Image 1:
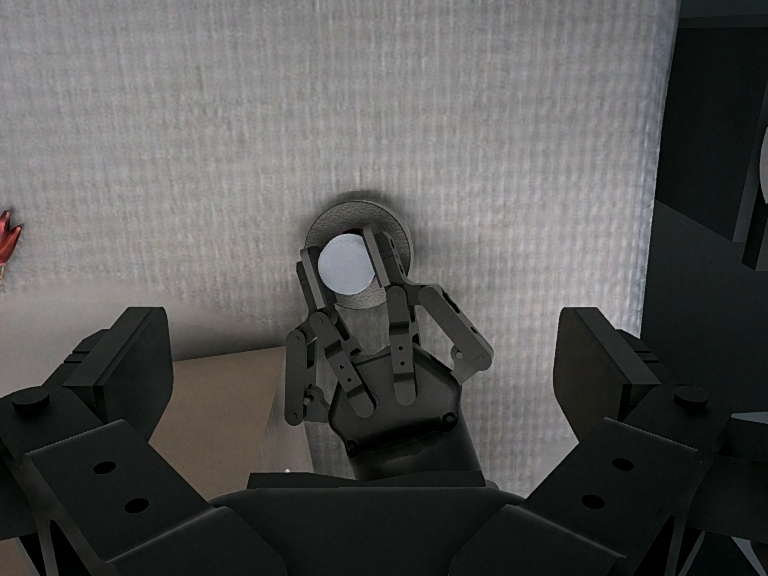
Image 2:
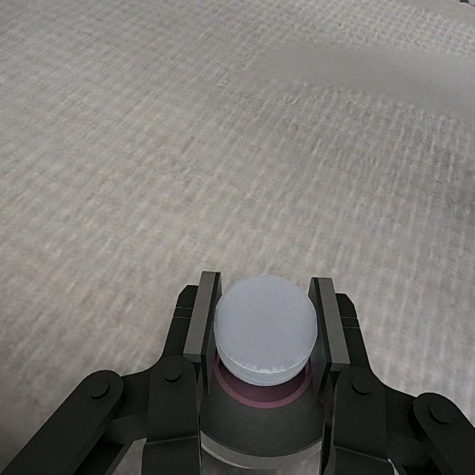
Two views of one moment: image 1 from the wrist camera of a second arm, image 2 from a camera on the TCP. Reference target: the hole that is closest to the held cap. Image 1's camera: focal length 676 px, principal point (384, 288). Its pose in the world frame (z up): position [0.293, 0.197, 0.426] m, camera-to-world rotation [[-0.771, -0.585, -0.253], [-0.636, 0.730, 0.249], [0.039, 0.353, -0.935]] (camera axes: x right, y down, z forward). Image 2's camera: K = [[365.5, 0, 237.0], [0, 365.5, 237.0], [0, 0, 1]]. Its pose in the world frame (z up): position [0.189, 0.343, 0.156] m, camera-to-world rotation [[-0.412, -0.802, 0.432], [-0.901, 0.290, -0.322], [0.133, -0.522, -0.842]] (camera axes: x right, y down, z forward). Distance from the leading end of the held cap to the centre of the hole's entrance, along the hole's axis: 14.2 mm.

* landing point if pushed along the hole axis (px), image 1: (355, 257)
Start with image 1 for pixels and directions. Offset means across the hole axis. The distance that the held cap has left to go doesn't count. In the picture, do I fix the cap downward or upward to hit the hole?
Fix it upward in the picture.
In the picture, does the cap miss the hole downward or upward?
It misses downward in the picture.
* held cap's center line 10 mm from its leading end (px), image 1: (347, 264)
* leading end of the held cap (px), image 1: (350, 260)
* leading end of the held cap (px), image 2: (263, 337)
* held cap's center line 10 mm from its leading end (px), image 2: (264, 326)
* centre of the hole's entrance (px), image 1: (356, 256)
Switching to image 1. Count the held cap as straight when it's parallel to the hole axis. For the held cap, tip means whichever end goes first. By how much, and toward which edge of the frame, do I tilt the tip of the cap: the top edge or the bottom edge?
10° toward the bottom edge
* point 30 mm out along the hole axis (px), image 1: (344, 262)
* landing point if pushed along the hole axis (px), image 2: (261, 357)
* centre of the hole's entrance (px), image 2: (262, 356)
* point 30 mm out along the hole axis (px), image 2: (267, 310)
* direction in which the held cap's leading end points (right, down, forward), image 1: [0.13, -0.33, 0.93]
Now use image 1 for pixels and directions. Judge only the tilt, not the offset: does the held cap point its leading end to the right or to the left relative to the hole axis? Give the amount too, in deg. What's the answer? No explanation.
left, 3°
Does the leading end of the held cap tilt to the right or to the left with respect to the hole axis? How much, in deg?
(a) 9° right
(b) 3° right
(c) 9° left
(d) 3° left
d
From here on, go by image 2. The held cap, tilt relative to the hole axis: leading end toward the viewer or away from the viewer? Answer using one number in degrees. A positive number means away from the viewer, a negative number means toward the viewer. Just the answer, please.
10
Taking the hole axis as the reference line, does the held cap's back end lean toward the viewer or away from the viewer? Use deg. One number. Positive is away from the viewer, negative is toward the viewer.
-10
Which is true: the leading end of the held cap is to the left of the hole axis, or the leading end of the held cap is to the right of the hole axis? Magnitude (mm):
left, 1 mm
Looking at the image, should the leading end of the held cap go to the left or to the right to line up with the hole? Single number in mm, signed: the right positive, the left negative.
1
